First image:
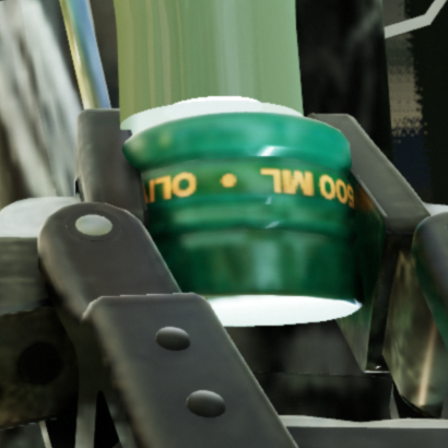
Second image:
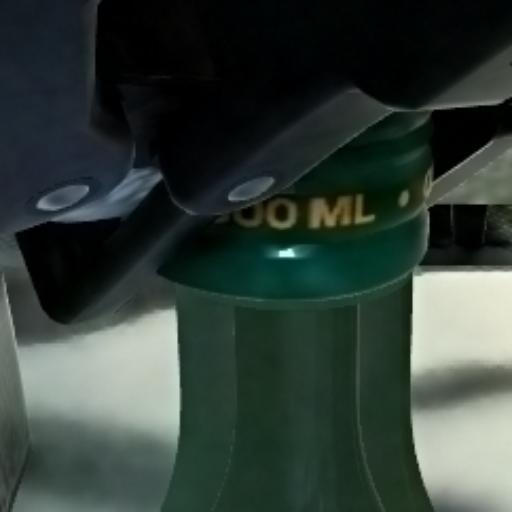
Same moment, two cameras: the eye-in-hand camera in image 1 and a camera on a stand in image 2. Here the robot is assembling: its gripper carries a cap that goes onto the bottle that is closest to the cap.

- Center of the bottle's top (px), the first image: (210, 124)
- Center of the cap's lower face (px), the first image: (231, 143)
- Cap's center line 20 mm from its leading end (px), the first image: (240, 287)
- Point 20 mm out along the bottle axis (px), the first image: (218, 268)
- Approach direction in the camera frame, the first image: [0.01, -0.95, 0.30]
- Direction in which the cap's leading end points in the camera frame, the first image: [0.02, -0.94, 0.35]
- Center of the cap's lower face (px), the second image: (276, 249)
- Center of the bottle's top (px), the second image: (294, 267)
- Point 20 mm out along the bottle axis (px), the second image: (292, 78)
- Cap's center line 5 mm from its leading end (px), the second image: (277, 203)
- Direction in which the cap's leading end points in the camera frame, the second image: [-0.05, 0.88, 0.48]
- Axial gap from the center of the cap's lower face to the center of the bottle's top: 2.8 mm
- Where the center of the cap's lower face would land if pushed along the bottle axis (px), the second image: (276, 274)
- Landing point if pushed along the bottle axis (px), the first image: (230, 123)
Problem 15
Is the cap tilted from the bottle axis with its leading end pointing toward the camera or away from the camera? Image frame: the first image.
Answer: Away
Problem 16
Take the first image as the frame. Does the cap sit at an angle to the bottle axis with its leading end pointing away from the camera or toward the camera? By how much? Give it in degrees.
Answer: Away, 3°
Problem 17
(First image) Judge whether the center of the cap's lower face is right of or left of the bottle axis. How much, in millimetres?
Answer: Right, 2.7 mm
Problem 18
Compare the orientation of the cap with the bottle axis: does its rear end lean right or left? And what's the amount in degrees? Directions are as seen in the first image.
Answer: 0°
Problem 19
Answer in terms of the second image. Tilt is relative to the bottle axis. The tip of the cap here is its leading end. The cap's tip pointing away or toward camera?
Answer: away
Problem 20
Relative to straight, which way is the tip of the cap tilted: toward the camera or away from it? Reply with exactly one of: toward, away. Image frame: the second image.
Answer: away
